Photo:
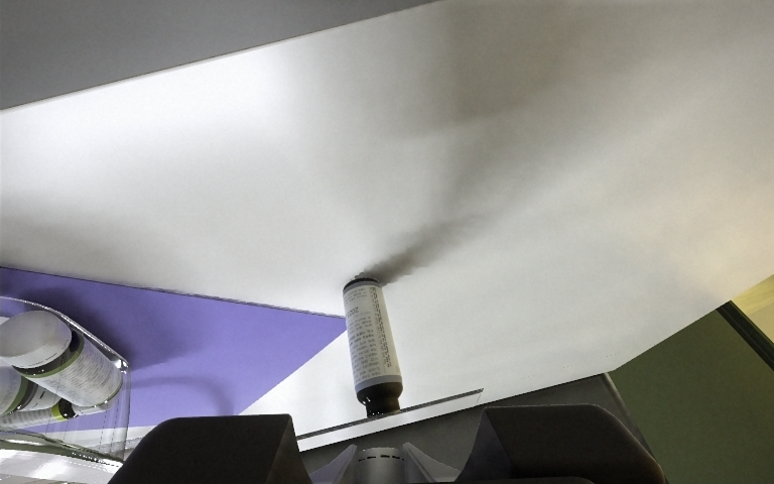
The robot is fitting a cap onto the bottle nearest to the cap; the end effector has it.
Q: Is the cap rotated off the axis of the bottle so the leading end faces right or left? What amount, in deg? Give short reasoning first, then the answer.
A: Leading end at (380, 454)
10 mm back along its center line: (380, 482)
If it were straight, that would be at (384, 482)
The difference has a component of 3.8 px left
At about 2.39 px/mm, that's 3.8 / 2.39 = 1.6 mm
Its rear end leans asin(1.6 / 10) = 9° that way, so its leading end points right
Answer: Right, 9°

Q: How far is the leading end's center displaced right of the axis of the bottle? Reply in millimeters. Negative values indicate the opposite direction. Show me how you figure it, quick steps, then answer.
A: Leading end at (380, 454), bottle at (383, 413)
Gap along the axis ≈ 15.1 mm
Pushed straight on, it lands at (374, 416)
Its miss has a component of 9.9 px left
Scale that way ≈ 2.13 px/mm
Offset = 9.9 / 2.13 = 4.6 mm
Answer: -4.6

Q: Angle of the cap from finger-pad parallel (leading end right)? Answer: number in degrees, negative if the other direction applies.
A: 0

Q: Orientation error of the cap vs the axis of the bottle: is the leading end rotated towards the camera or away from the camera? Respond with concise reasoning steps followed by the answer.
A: If it were straight, the cap would be seen about 86° from end-on
It's seen about 76° from end-on
Its rear end leans 86 - 76 = 10° towards the camera, so its leading end points away from the camera
Answer: Away
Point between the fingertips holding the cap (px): (377, 452)
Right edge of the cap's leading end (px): (404, 453)
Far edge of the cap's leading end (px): (381, 460)
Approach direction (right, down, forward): [-0.20, -0.77, 0.60]
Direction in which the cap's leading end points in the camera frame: [-0.03, -0.67, 0.74]
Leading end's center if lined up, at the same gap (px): (390, 451)
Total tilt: 14°
